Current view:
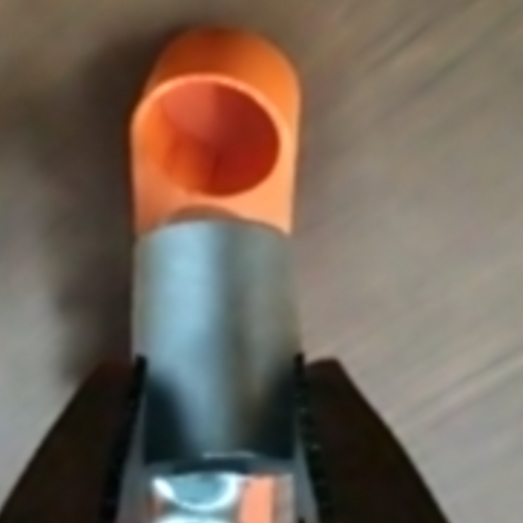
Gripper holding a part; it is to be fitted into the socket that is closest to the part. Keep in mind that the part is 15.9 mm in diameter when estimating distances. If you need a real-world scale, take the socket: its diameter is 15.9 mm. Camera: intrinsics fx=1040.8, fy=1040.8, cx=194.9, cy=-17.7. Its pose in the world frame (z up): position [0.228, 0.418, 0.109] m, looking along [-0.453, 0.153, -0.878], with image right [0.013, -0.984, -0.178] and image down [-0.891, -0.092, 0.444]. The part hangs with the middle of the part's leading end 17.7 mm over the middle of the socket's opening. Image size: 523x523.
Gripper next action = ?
Swing the part's rear end 16° to the left and 29° toward the viewer, pivoting on its leading end. Shift the part 3.3 mm to the left and 1.2 mm away from the viewer. Then push it straight in.
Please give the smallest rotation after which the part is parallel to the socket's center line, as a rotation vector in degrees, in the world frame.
[-11, 30, 0]
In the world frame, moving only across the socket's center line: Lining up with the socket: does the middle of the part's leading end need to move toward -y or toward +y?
+y
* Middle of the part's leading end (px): [214, 243]
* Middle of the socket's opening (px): [209, 140]
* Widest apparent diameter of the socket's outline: 140 px
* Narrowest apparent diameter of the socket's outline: 113 px
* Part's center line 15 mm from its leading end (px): [219, 404]
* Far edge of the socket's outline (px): [196, 194]
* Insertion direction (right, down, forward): [0.18, -0.44, 0.88]
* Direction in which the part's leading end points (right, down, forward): [-0.02, -0.84, 0.54]
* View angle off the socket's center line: 36°
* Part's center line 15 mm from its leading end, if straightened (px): [186, 358]
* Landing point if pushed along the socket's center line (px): [239, 139]
